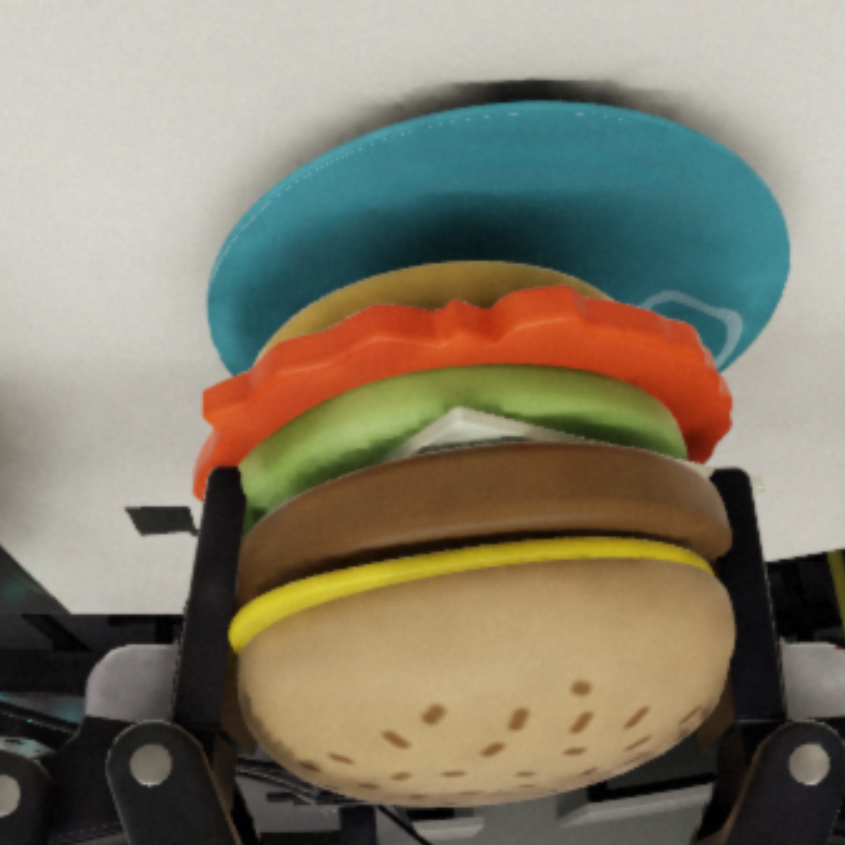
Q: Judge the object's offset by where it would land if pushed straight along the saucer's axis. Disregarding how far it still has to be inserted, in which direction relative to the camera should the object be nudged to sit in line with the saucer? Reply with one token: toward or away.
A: away
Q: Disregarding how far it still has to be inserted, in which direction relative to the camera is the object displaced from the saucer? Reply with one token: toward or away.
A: toward
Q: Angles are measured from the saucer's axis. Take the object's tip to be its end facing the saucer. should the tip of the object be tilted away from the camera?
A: no
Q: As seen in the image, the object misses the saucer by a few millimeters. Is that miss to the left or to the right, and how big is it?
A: To the left, 11.4 mm
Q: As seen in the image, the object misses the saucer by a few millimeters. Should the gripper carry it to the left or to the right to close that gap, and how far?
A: To the right, 11.4 mm
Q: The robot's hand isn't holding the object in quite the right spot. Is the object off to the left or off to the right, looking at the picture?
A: It's off to the left.
